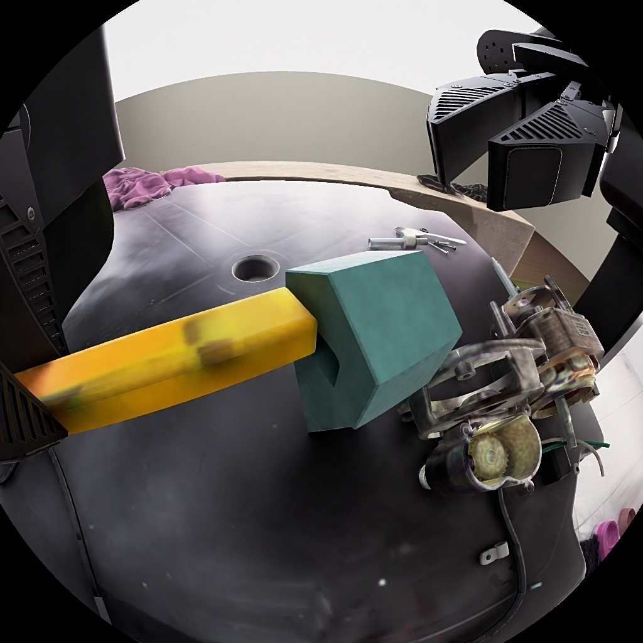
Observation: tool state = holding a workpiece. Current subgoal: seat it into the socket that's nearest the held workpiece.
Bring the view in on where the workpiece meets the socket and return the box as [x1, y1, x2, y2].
[60, 150, 380, 470]
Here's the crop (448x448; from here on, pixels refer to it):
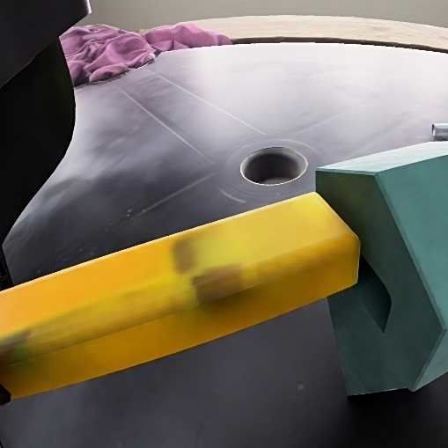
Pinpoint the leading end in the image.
(340, 233)
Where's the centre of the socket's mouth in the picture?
(361, 279)
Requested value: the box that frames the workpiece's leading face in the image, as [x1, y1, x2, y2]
[321, 187, 363, 283]
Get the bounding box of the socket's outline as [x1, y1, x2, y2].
[337, 224, 393, 334]
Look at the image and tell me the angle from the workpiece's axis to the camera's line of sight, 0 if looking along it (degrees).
69
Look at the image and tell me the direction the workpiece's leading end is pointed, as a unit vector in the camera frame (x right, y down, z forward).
[0.87, -0.27, 0.41]
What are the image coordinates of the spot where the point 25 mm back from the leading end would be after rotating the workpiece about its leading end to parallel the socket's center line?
(232, 270)
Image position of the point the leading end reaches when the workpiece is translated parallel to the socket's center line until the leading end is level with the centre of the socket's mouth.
(346, 231)
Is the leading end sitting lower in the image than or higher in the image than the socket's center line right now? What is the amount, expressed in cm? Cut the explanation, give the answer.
1.1 cm higher
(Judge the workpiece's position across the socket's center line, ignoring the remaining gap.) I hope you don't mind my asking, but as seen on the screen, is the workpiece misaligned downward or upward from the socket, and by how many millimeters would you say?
Upward, 11 mm
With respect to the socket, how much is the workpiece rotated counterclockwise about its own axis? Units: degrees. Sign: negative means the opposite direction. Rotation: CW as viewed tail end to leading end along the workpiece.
+5
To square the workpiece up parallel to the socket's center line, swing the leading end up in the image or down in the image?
Up
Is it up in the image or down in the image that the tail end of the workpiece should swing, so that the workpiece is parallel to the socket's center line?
Down
